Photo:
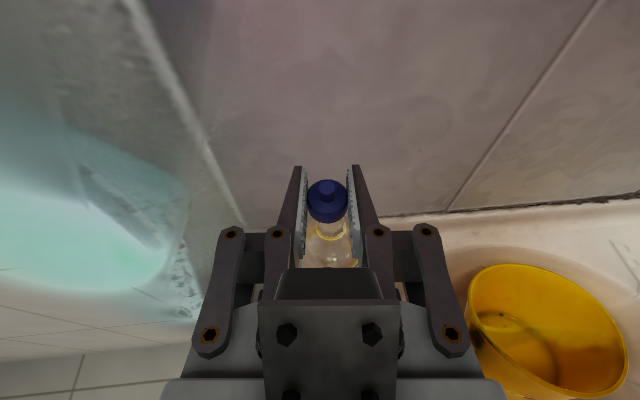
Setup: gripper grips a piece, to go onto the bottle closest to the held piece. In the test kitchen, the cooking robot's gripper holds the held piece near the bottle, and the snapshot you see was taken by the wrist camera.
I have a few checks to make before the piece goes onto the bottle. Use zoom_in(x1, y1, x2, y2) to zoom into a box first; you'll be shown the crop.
zoom_in(280, 150, 390, 260)
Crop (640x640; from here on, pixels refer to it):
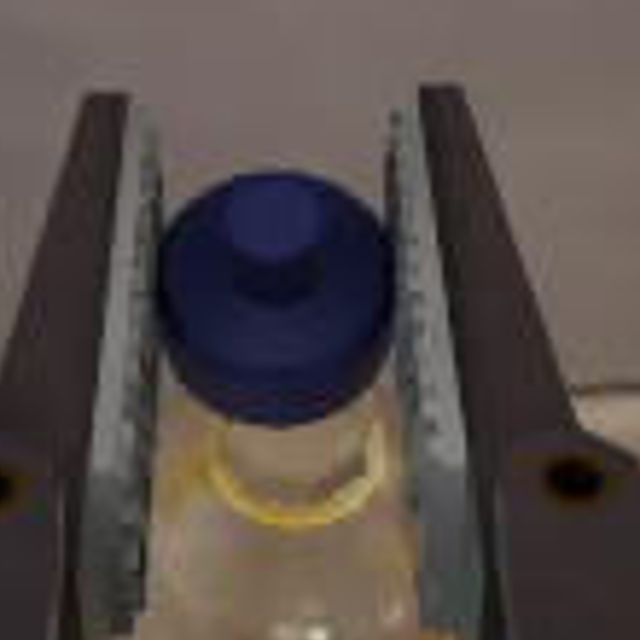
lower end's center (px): [276, 319]
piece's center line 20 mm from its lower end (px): [273, 228]
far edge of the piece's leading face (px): [277, 215]
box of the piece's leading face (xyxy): [159, 216, 394, 428]
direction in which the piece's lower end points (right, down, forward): [0.04, 0.45, 0.89]
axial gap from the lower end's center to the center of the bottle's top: 26 mm
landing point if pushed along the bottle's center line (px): [276, 433]
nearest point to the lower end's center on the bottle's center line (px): [298, 294]
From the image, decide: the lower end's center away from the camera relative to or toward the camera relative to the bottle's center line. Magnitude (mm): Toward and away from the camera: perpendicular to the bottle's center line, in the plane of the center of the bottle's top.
toward, 3 mm
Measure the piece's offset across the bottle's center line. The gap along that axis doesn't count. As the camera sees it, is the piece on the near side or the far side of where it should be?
the near side
